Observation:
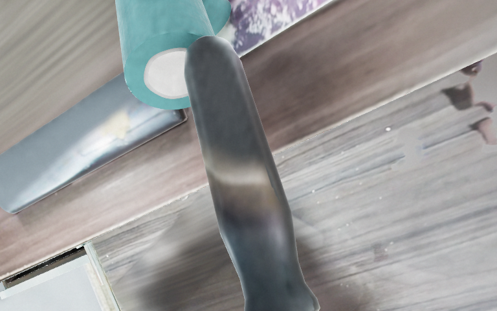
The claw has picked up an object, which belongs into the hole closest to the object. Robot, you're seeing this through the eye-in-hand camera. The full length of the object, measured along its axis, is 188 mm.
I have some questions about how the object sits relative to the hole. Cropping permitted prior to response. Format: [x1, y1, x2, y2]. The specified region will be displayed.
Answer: [80, 0, 360, 280]
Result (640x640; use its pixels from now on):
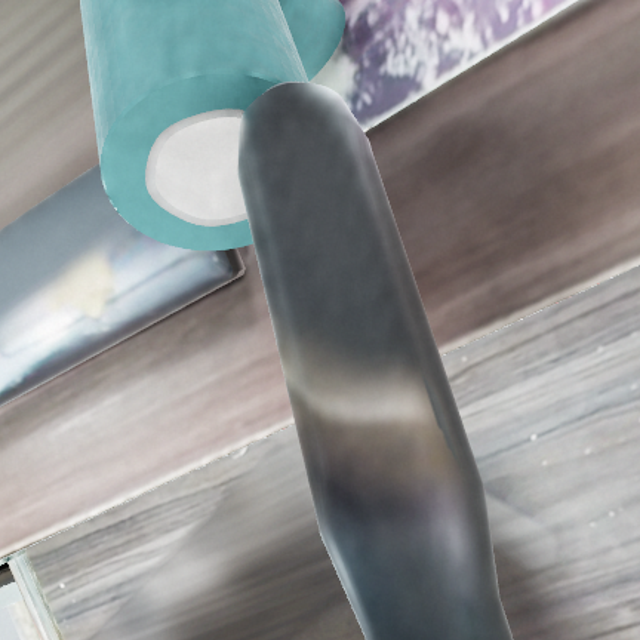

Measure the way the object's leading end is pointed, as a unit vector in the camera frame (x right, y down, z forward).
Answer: [-0.26, -0.86, 0.44]

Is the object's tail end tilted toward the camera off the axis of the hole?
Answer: No

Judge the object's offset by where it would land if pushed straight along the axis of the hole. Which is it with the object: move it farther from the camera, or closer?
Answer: Move it farther from the camera, 11.7 mm.

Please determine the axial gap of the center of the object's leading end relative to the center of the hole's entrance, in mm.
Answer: 2.6 mm

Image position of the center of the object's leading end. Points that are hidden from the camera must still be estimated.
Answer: [287, 101]

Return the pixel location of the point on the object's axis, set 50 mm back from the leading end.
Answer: [372, 401]

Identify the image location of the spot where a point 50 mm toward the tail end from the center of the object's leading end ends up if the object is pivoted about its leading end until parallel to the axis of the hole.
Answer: [380, 371]

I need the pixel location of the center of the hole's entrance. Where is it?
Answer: [221, 171]

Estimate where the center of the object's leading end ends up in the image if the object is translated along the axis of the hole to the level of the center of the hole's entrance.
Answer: [284, 91]

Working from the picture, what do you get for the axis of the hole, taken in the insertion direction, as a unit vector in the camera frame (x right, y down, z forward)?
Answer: [-0.28, -0.79, 0.55]

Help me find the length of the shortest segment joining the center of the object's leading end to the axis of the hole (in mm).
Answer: 17.4 mm
